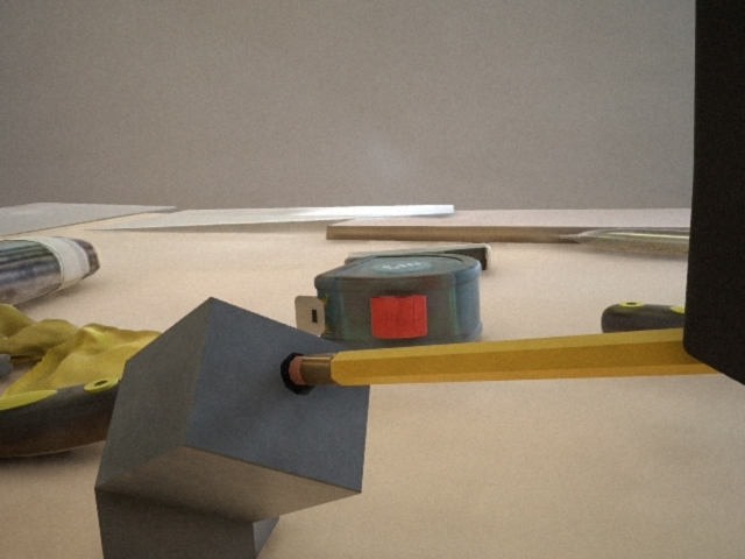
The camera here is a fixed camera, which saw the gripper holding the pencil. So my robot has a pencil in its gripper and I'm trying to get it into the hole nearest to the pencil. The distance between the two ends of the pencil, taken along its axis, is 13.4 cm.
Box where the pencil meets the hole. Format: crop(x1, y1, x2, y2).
crop(220, 290, 360, 430)
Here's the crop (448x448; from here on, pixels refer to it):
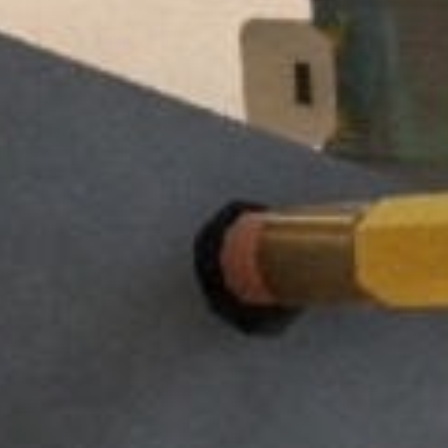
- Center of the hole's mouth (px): (254, 269)
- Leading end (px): (252, 258)
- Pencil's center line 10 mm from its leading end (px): (347, 254)
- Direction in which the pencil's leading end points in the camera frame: [-0.75, 0.11, 0.65]
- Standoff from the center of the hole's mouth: 1.1 mm
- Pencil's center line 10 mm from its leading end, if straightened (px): (324, 221)
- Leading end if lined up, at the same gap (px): (262, 265)
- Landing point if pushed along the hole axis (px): (244, 262)
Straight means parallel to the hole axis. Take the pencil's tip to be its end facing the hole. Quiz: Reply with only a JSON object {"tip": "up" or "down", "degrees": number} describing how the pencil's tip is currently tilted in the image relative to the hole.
{"tip": "up", "degrees": 16.6}
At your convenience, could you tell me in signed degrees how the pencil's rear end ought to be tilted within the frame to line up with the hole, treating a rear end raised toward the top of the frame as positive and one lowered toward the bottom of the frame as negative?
+16.6°
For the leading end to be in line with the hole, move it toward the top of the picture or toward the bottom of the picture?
Down
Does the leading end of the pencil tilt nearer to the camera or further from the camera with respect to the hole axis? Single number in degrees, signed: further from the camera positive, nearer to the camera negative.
-5.1
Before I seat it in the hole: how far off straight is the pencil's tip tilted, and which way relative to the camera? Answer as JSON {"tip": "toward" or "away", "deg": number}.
{"tip": "toward", "deg": 5.1}
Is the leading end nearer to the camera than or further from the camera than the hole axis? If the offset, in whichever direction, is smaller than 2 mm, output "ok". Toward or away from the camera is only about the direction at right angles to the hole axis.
ok
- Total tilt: 17.3 degrees
